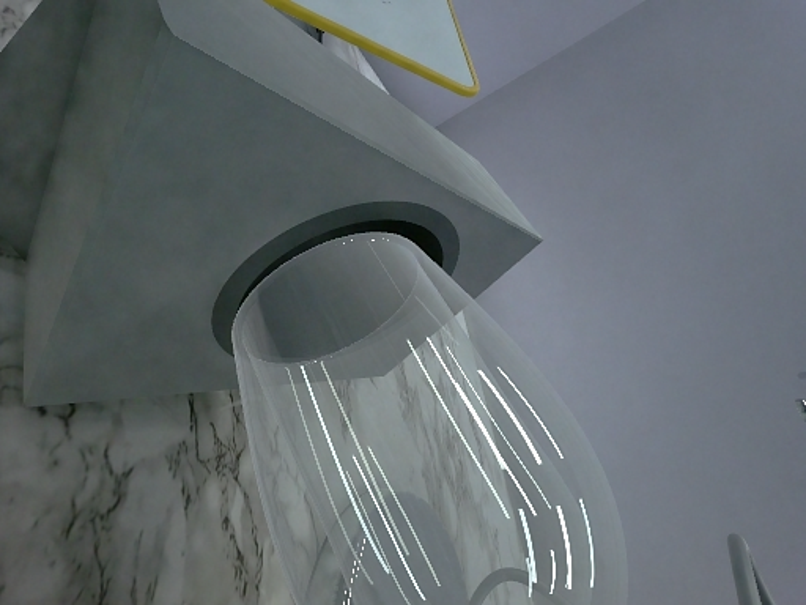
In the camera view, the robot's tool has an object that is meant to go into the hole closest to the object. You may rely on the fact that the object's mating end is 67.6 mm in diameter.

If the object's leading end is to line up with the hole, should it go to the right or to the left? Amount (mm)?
4.3 mm right

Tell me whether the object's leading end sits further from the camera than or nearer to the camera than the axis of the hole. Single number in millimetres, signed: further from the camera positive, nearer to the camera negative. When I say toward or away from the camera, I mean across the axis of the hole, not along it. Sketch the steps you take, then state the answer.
Leading end at [336, 307], hole at [349, 299]
Gap along the axis ≈ 7.6 mm
Pushed straight in, it lands at [328, 287]
Its miss has a component of 19.8 px nearer to the camera
Scale that way ≈ 1.69 px/mm
Offset = 19.8 / 1.69 = 11.7 mm
Answer: -11.7
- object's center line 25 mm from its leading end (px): [376, 379]
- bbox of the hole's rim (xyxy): [236, 220, 442, 357]
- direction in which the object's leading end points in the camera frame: [-0.49, -0.75, 0.44]
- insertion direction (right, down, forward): [-0.43, -0.79, 0.45]
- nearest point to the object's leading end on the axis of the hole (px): [357, 318]
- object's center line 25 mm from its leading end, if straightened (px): [370, 382]
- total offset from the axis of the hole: 12.5 mm
